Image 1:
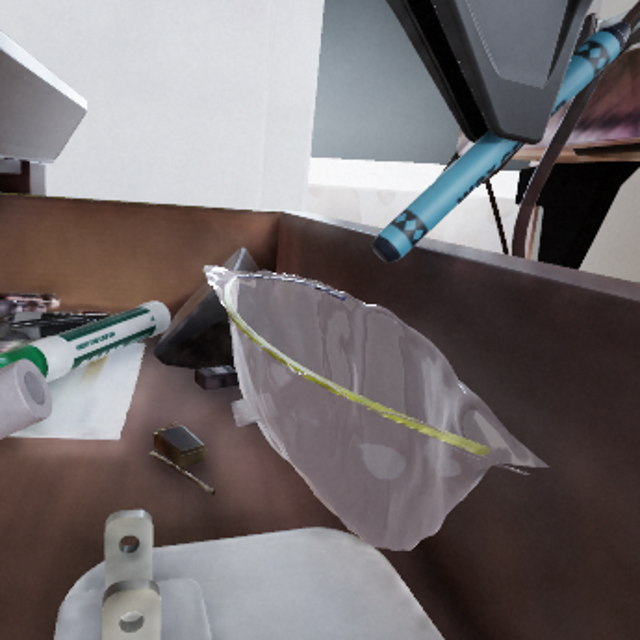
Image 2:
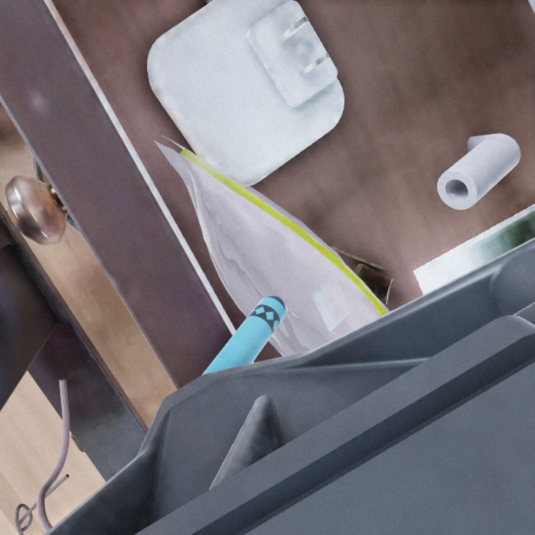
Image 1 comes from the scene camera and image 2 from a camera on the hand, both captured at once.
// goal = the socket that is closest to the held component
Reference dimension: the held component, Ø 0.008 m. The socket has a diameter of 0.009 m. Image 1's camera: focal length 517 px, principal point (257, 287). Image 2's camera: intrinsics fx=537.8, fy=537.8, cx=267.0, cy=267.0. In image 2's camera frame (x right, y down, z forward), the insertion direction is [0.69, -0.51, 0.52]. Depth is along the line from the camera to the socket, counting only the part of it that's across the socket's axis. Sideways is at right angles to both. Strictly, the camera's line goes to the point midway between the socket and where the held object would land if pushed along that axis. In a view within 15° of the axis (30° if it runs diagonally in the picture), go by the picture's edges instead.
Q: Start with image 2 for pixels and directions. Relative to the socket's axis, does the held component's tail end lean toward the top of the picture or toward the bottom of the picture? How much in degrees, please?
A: down, 11 degrees
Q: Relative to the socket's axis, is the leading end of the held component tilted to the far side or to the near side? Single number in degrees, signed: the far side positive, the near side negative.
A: 15
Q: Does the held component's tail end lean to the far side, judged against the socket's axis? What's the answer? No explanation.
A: no
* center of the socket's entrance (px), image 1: (35, 388)
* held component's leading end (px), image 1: (379, 255)
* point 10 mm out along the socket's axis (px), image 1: (73, 371)
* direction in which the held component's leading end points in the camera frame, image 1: [-0.73, 0.68, -0.04]
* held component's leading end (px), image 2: (276, 302)
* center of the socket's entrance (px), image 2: (456, 190)
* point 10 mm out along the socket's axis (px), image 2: (442, 202)
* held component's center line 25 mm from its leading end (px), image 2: (233, 361)
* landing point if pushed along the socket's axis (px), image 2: (441, 170)
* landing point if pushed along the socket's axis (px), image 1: (29, 412)
